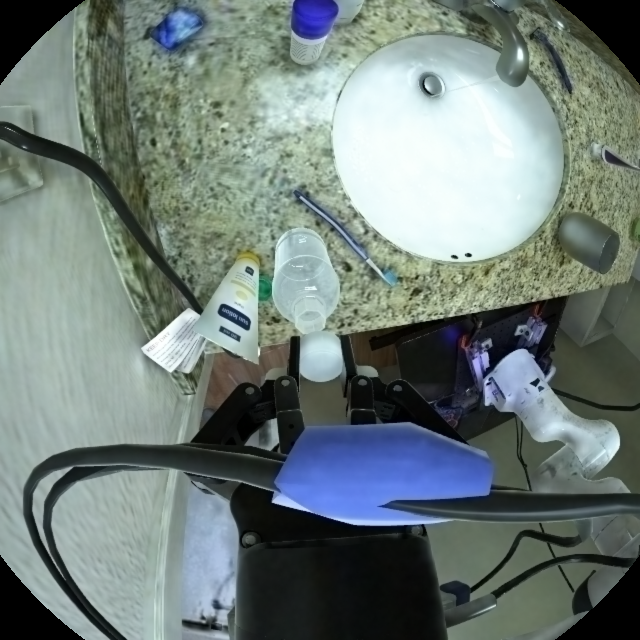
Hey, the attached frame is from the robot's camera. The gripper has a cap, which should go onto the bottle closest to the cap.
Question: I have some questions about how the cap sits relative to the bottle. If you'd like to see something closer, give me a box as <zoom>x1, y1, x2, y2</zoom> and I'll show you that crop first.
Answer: <zoom>280, 290, 380, 390</zoom>
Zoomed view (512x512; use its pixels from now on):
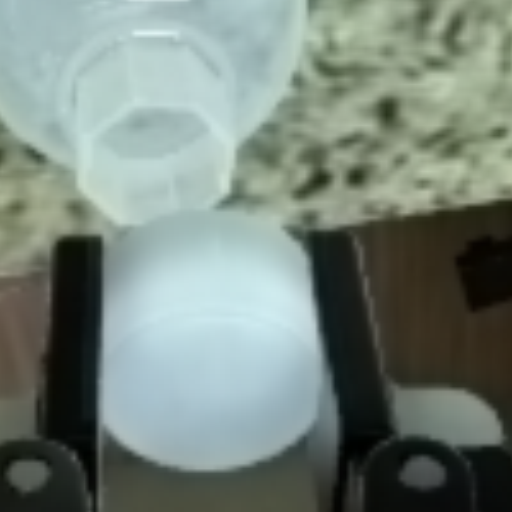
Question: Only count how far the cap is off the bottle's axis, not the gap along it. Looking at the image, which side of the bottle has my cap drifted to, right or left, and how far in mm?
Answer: Right, 3.3 mm
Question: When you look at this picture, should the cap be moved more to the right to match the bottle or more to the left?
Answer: left
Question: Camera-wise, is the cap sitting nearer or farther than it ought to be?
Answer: farther
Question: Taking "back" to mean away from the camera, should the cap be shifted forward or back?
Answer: forward
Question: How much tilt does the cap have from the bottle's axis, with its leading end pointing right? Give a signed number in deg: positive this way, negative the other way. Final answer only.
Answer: 5
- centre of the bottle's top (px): [157, 166]
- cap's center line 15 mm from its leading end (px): [209, 376]
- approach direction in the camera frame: [-0.12, -0.57, 0.82]
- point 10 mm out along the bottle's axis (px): [164, 208]
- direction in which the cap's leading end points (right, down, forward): [-0.04, -0.59, 0.81]
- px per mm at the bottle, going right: 7.0
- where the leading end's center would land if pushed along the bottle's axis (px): [182, 176]
